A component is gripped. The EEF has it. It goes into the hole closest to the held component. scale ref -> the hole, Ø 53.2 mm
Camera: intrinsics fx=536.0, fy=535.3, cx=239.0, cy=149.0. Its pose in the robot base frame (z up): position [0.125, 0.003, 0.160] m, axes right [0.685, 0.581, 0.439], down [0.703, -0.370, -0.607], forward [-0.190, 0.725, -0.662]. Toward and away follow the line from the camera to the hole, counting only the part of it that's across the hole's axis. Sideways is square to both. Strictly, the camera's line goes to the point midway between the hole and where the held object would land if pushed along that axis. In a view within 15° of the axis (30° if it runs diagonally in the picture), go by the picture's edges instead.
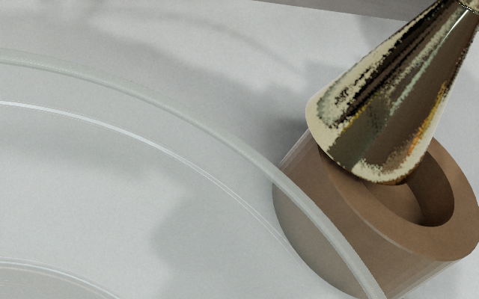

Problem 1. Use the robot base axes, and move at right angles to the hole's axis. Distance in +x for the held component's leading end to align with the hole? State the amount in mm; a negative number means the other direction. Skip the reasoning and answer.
21
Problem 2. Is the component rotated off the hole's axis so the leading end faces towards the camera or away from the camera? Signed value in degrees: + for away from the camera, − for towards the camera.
0
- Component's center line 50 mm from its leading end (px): (438, 38)
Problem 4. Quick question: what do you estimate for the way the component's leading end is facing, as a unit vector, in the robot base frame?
[0.08, 0.00, -1.00]
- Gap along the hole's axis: 3 mm
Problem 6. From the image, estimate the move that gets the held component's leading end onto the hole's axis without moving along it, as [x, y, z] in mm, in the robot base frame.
[21.4, 6.2, 0.0]
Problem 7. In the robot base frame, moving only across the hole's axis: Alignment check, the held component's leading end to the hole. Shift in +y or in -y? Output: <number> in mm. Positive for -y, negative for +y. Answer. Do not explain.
-6
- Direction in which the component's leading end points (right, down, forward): [-0.38, 0.66, 0.65]
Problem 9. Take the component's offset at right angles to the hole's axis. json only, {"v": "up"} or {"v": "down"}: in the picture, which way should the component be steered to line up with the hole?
{"v": "down"}
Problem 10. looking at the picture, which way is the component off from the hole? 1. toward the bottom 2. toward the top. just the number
2
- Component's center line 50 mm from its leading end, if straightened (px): (447, 45)
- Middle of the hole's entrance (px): (402, 170)
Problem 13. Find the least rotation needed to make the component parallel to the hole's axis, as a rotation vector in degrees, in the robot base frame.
[0, 4, 0]
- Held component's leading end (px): (362, 135)
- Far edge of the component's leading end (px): (386, 114)
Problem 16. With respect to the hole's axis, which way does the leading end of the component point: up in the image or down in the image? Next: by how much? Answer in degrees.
Down, 4 deg
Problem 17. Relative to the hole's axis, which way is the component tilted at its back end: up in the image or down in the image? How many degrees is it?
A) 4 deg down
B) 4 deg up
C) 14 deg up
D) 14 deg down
B
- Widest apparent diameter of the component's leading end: 130 px
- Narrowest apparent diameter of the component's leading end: 69 px
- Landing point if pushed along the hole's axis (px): (358, 140)
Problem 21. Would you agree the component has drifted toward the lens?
Yes
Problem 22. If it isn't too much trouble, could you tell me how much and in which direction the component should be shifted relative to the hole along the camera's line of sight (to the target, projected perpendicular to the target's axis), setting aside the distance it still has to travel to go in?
6 mm away from the camera
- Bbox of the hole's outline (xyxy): [347, 121, 454, 226]
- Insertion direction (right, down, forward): [-0.44, 0.61, 0.66]
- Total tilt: 4 deg
